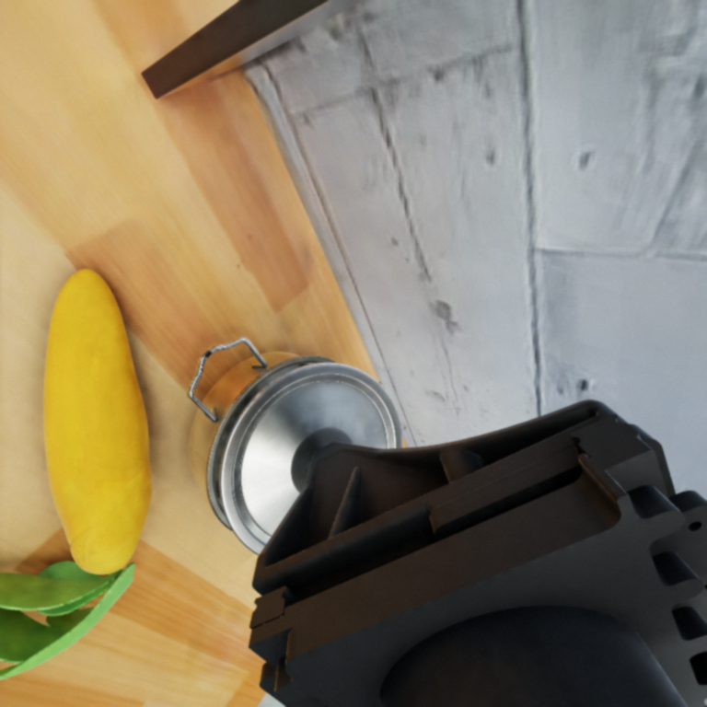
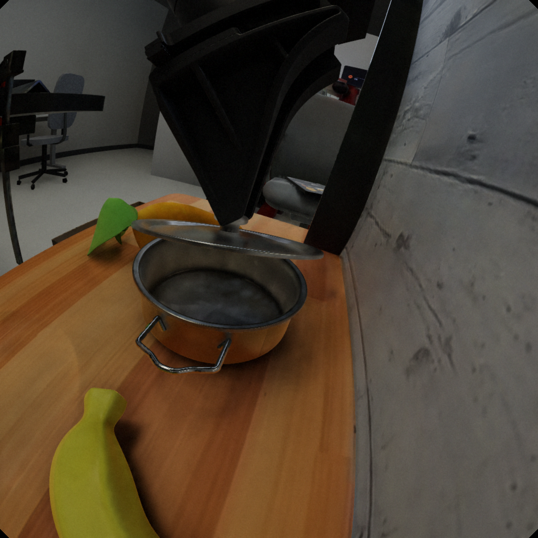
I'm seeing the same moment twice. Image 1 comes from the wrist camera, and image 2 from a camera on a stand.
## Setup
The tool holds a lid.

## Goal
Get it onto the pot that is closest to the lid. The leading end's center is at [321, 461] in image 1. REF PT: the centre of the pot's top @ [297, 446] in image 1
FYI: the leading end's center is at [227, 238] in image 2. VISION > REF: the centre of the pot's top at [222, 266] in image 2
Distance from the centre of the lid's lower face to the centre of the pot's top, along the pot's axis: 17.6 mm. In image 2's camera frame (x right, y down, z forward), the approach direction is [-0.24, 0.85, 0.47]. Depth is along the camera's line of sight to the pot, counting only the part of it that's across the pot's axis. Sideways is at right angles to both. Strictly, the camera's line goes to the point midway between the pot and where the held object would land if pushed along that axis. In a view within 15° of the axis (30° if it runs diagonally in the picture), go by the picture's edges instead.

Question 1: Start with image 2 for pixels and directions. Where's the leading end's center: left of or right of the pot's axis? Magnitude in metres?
0.000 m
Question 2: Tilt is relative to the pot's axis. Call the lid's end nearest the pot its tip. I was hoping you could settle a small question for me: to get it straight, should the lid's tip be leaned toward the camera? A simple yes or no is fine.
No
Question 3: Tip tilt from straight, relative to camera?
17.6° toward the camera.
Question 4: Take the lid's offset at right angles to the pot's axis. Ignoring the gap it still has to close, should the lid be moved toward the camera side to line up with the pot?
No
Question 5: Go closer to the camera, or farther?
Farther.
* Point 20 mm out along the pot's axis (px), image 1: [322, 462]
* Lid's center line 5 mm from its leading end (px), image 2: [229, 229]
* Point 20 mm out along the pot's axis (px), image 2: [228, 233]
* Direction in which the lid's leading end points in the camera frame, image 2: [-0.19, 0.96, 0.20]
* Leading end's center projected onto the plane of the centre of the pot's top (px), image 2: [222, 267]
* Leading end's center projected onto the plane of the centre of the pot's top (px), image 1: [299, 447]
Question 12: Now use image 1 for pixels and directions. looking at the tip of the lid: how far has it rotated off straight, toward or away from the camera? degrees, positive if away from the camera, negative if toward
+17.5°
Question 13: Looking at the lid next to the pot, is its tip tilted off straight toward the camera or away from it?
Its tip is tilted off away from the camera.
